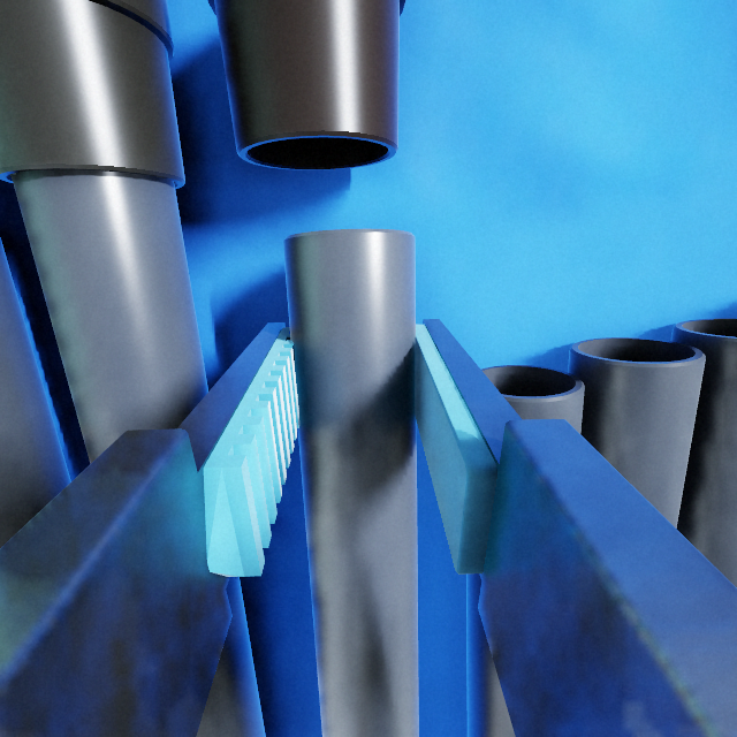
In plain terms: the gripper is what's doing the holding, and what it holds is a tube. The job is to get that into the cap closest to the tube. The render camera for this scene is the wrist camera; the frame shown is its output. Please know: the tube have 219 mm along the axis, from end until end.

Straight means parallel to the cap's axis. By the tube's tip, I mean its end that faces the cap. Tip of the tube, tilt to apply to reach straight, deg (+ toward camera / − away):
4°
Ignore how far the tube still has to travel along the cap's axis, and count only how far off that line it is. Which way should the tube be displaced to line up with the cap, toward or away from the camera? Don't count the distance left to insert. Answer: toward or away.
away
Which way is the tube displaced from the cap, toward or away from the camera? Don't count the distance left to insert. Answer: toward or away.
toward
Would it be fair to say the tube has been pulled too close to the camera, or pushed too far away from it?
pulled
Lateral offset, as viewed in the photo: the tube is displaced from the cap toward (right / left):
Right
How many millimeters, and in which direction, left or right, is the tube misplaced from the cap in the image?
4.7 mm, right
